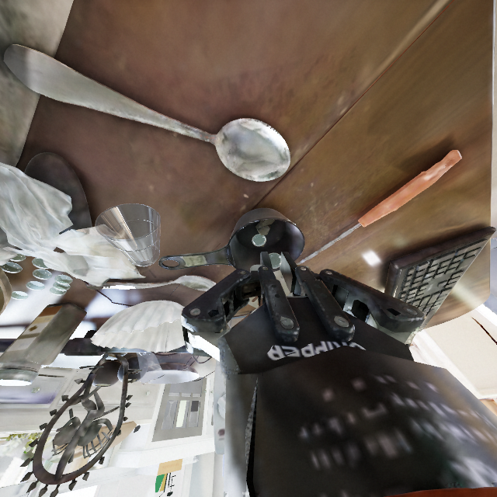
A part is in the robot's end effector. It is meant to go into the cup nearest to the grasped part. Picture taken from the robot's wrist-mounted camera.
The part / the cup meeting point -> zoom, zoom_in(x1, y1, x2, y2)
zoom_in(190, 190, 350, 350)
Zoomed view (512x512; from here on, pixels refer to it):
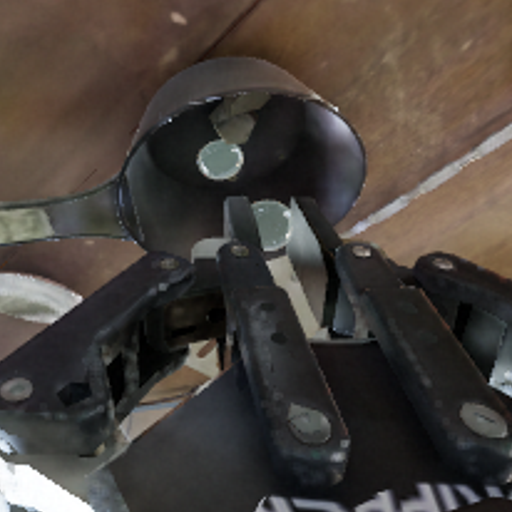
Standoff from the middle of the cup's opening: 10.1 mm
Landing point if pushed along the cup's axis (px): (259,200)
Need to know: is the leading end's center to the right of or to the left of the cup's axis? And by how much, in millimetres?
5.2 mm right
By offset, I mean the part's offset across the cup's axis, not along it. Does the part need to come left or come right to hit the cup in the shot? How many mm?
Left, 5.2 mm
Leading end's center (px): (265,220)
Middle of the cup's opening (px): (243,194)
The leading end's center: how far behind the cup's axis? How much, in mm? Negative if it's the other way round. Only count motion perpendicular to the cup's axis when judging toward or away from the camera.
5.0
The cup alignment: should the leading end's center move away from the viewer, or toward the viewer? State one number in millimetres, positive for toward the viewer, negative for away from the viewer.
5.0
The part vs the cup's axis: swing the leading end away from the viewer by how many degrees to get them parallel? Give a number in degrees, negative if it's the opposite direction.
-14
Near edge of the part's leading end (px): (259,199)
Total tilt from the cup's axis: 14°
